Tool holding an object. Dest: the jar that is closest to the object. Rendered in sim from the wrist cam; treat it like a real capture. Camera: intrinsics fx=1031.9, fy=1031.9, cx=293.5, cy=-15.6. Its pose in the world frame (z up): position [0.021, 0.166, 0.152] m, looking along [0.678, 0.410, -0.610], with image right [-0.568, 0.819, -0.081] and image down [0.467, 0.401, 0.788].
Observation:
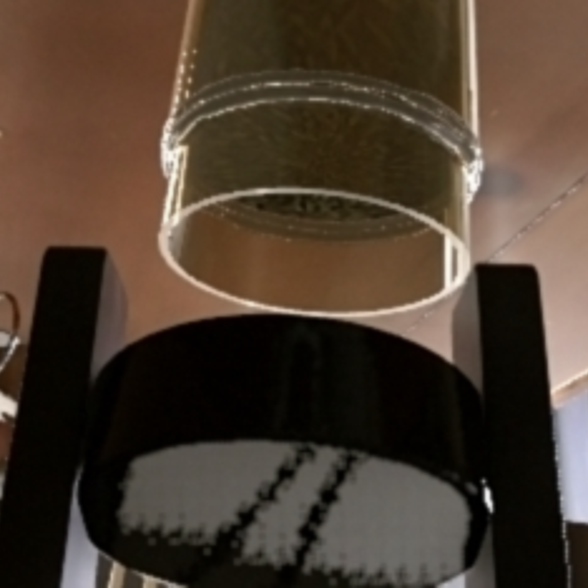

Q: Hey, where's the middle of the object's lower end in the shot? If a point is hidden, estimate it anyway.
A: [287, 417]
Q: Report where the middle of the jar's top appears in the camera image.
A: [313, 259]
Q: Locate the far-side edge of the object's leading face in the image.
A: [283, 499]
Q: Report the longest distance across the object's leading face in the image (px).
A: 395 px
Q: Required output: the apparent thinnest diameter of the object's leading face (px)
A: 187 px
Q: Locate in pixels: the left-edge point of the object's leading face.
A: [92, 404]
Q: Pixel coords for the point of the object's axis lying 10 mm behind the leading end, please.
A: [282, 508]
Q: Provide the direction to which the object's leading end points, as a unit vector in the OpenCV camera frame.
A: [0.05, -0.66, 0.75]
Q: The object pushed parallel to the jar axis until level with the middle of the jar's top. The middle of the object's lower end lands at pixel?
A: [301, 252]
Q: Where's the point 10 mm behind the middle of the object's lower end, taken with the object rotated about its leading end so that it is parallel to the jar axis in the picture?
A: [280, 514]
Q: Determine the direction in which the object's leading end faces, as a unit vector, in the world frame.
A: [0.17, 0.08, -0.98]
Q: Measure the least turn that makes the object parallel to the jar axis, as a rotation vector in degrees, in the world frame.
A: [-5, 10, 0]
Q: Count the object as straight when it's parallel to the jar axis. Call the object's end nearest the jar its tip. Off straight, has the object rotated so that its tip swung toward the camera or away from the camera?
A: Away from the camera
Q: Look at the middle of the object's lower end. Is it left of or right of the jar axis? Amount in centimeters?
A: Left, 0.16 cm
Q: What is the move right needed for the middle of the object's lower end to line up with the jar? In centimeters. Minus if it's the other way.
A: 0.16
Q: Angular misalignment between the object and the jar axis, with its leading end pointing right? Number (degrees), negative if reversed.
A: -1
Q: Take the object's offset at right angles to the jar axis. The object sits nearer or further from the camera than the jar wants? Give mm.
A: Nearer, 1.8 mm.
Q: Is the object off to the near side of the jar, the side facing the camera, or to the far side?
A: near
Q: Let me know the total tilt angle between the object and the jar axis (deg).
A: 11 degrees
